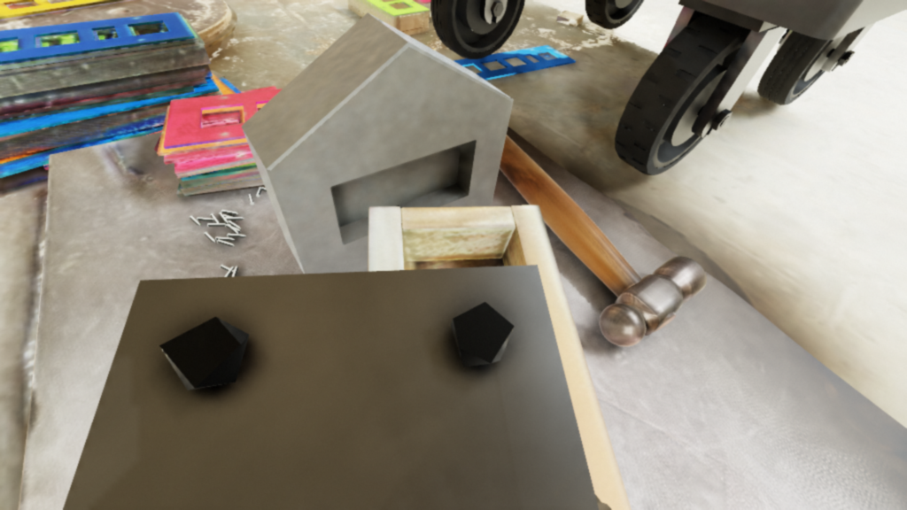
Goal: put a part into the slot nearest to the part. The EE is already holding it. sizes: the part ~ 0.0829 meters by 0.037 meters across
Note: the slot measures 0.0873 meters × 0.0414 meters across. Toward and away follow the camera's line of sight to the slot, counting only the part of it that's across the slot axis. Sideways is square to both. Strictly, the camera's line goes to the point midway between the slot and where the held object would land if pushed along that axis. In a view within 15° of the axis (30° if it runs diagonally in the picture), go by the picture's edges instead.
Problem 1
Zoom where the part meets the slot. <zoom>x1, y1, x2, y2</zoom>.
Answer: <zoom>220, 0, 580, 360</zoom>
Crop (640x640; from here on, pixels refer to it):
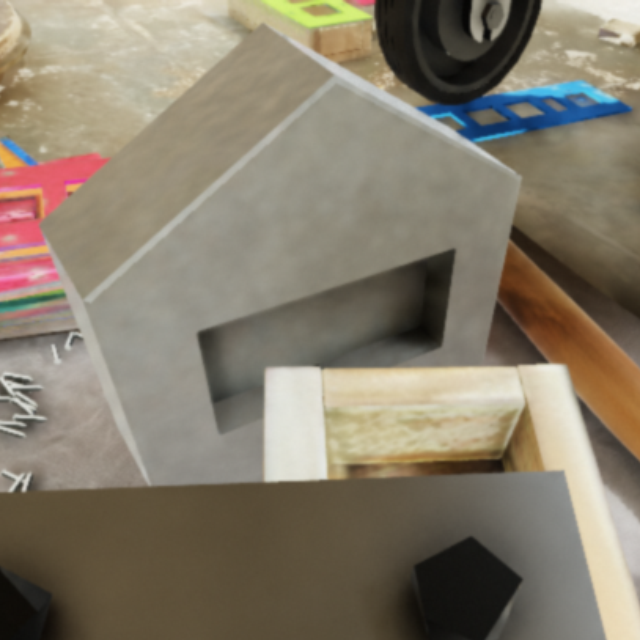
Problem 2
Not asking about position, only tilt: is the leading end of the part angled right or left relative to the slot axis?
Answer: right
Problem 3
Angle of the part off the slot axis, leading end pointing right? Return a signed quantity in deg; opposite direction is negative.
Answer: +27.4
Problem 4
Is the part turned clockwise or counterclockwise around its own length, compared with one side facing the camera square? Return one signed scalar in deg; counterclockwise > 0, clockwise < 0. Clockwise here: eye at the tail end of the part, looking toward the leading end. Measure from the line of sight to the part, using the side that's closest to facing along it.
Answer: -11.7
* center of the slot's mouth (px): [339, 340]
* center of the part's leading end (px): [413, 405]
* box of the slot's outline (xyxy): [196, 247, 456, 435]
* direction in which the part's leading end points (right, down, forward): [-0.12, -0.85, 0.52]
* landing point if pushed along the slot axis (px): [349, 334]
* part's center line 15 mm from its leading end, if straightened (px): [443, 438]
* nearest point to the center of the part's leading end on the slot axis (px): [402, 411]
